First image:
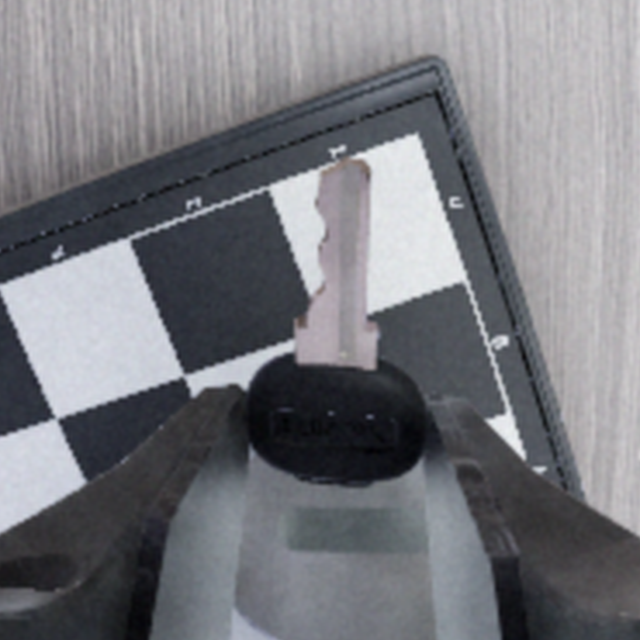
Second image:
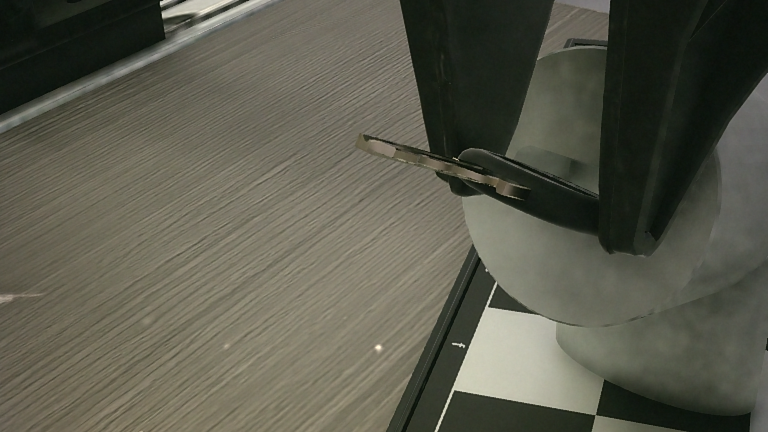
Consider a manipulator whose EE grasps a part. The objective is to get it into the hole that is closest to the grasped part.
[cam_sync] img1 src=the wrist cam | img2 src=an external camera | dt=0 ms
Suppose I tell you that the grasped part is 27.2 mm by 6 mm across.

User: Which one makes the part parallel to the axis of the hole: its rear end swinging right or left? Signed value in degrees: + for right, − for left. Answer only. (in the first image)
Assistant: -1
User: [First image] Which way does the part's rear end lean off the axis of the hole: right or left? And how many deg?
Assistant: Right, 1°
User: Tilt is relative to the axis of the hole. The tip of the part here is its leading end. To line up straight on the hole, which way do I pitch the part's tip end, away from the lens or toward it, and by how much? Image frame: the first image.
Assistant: Toward the lens, 9°
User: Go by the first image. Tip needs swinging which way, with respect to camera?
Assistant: Toward the camera.
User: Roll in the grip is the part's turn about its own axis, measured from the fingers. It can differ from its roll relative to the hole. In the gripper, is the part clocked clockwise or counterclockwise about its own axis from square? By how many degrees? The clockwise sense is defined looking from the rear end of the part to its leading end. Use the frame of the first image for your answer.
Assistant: Clockwise, 5°
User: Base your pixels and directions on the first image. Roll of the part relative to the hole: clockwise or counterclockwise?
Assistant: Clockwise
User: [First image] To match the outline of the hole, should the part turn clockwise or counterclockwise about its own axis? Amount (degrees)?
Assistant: Counterclockwise, 5°
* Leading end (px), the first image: (335, 472)
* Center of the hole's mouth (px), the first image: (369, 529)
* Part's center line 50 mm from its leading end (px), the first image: (337, 249)
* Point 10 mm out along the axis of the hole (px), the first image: (371, 492)
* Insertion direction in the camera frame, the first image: [0.00, 0.81, 0.58]
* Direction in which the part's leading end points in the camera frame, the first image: [-0.01, 0.71, 0.70]
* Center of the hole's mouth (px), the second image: (580, 187)
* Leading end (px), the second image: (573, 201)
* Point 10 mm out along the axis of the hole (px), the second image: (557, 189)
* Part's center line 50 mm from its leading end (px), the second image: (428, 162)
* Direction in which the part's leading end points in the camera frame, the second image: [0.55, 0.10, 0.83]
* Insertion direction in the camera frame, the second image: [0.58, -0.06, 0.81]
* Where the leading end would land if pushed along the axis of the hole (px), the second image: (607, 198)
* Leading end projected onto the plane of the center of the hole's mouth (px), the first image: (335, 528)
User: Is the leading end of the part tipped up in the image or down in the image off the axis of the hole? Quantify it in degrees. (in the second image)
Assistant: Down, 9°
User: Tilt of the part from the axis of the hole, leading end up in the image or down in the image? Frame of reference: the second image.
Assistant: Down
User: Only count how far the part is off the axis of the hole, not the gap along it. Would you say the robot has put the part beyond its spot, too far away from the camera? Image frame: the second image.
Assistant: No
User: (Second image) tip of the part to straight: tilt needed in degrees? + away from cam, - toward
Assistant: -3°
